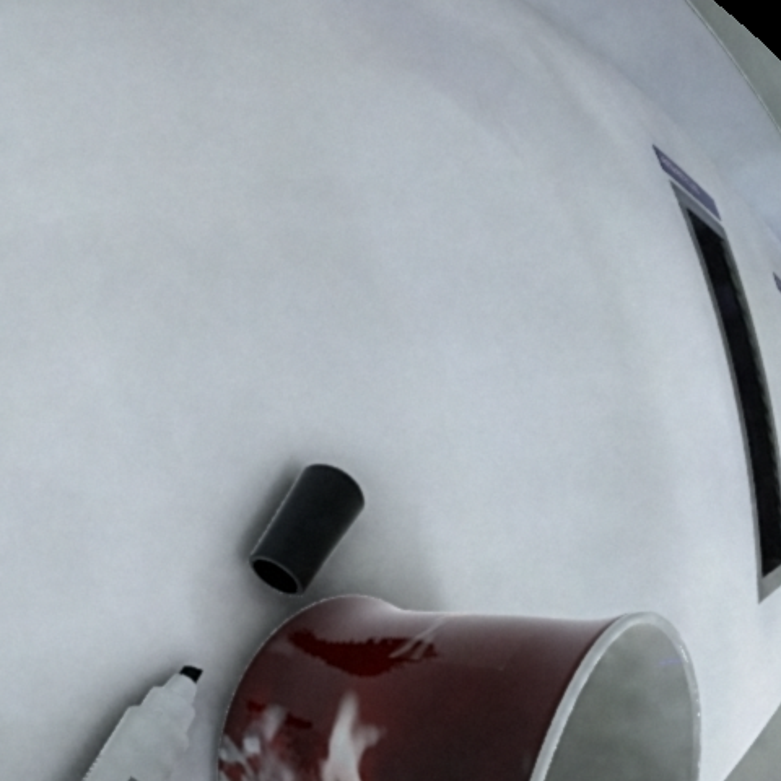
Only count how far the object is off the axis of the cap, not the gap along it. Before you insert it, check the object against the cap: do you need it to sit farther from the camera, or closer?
Closer

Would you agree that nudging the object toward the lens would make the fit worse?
No

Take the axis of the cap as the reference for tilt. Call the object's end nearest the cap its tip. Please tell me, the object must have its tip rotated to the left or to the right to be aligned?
To the right.

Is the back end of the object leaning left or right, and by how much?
Right, 4°

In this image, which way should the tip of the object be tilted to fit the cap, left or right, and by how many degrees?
Right, 4 degrees

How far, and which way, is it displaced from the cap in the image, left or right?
3.5 mm left

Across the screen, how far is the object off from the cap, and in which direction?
3.5 mm to the left

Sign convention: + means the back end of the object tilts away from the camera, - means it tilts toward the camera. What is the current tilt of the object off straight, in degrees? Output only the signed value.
-15

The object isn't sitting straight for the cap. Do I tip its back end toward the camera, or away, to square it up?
Away

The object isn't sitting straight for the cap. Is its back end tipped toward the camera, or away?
Toward
